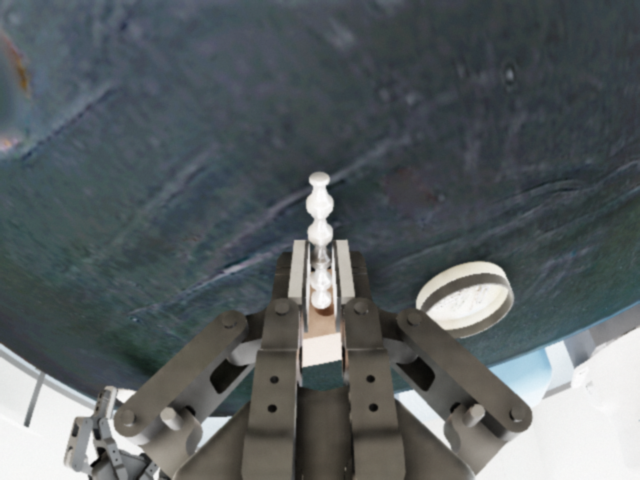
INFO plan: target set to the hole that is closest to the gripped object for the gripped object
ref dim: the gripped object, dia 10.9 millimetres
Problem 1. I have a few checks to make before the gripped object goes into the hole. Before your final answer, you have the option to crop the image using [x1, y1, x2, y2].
[260, 240, 360, 340]
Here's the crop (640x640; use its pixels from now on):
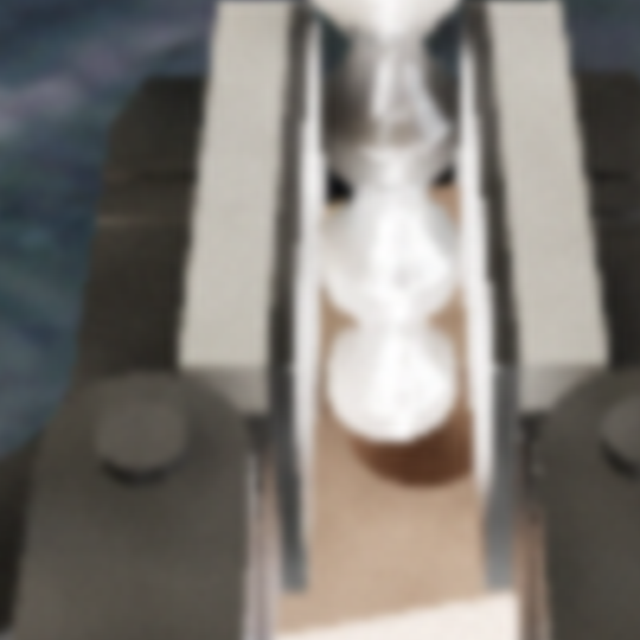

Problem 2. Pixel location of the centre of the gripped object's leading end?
(392, 390)

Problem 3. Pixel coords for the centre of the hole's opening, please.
(422, 423)

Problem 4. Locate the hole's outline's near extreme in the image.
(421, 488)

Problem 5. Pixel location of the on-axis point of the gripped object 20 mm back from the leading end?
(390, 244)

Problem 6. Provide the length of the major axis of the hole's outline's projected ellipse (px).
153

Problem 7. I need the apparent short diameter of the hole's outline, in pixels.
124

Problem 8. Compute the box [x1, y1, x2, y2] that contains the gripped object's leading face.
[329, 340, 455, 442]

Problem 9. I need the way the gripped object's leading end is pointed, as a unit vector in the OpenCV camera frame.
[0.01, 0.73, 0.69]

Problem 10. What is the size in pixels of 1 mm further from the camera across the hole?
9.2

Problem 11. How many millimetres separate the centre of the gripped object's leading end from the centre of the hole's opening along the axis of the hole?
5.1 mm

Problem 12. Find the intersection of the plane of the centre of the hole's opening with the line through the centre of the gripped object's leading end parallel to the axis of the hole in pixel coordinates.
(392, 423)

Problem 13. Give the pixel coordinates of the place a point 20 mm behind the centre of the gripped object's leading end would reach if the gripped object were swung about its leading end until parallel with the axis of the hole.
(394, 244)
